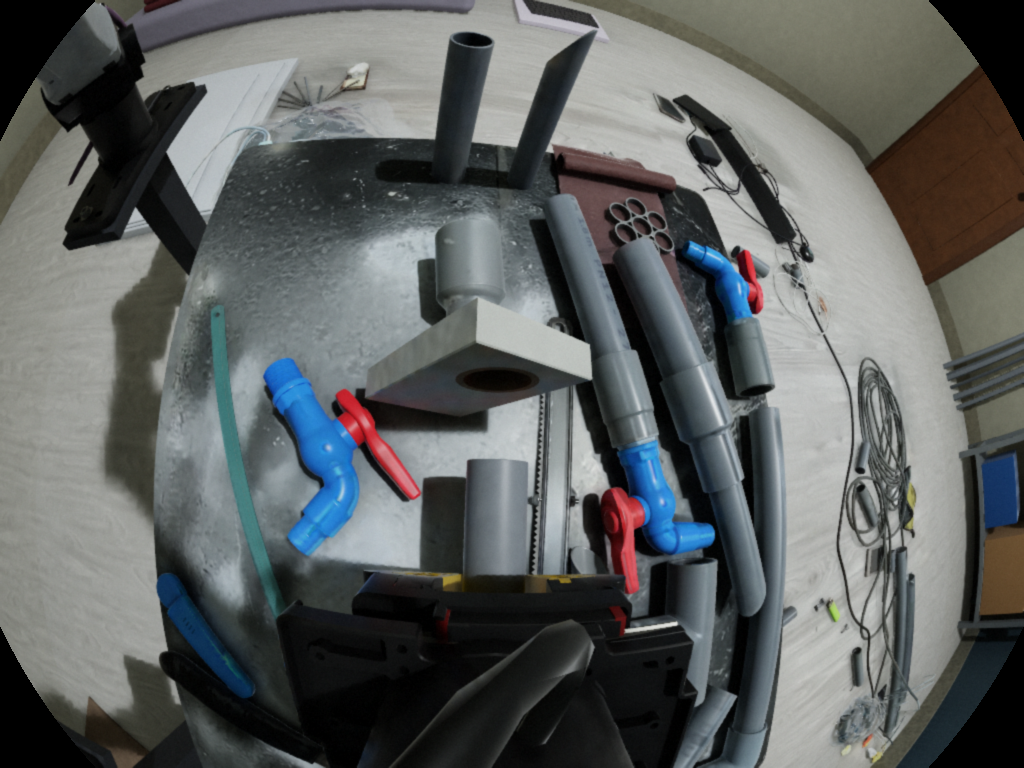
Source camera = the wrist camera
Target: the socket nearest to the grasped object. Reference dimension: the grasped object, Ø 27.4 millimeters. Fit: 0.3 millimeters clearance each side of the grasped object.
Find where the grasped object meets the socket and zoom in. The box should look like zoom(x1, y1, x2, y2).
zoom(310, 280, 690, 660)
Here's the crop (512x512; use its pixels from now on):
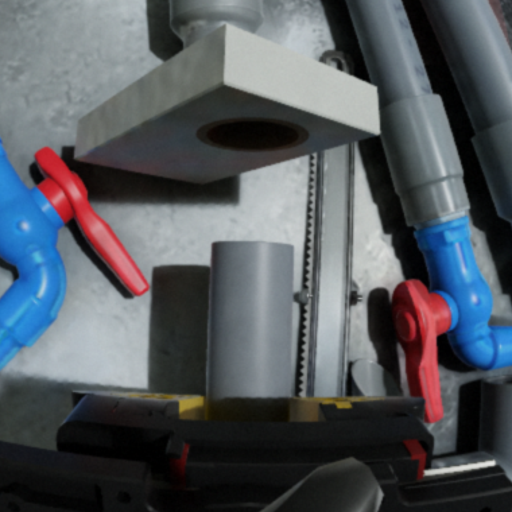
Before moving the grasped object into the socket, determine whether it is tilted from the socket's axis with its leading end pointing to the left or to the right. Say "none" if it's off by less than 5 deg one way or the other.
none
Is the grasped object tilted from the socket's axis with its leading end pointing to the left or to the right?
right
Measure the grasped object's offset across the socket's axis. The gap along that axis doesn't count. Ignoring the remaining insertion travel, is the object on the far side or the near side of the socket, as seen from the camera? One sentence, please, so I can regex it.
It is on the far side.
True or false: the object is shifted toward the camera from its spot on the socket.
False
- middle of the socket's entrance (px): (252,136)
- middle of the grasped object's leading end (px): (252,244)
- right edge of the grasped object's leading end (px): (294,245)
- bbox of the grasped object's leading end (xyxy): [211, 240, 294, 247]
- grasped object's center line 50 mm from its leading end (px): (248,393)
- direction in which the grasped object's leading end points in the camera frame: [0.03, -0.96, 0.28]
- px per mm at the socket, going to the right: 3.3
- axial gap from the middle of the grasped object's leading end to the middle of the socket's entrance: 30.5 mm
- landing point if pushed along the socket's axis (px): (253,155)
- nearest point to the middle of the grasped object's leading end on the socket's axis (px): (251,237)
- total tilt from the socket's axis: 2 deg
